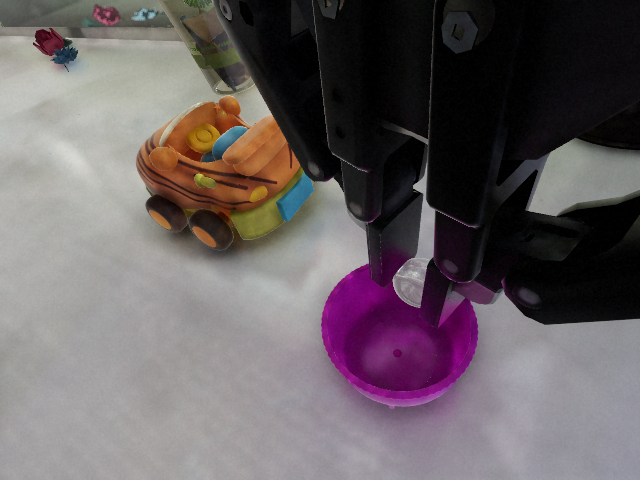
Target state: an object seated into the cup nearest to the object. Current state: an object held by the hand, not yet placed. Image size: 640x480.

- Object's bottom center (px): [420, 285]
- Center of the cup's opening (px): [395, 318]
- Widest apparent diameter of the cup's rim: 145 px
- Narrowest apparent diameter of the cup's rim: 128 px
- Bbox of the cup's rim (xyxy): [326, 262, 471, 390]
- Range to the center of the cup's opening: 14.2 cm
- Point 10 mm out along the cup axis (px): [394, 304]
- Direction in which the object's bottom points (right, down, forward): [0.15, 0.61, 0.77]
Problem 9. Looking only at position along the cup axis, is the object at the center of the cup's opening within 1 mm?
No
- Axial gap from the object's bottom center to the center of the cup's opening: 5.0 mm
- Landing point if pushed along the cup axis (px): [420, 292]
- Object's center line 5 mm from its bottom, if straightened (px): [420, 278]
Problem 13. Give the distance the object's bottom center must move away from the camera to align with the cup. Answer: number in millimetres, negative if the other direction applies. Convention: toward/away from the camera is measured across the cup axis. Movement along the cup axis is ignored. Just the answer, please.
-12.2
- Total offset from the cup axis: 15.4 mm
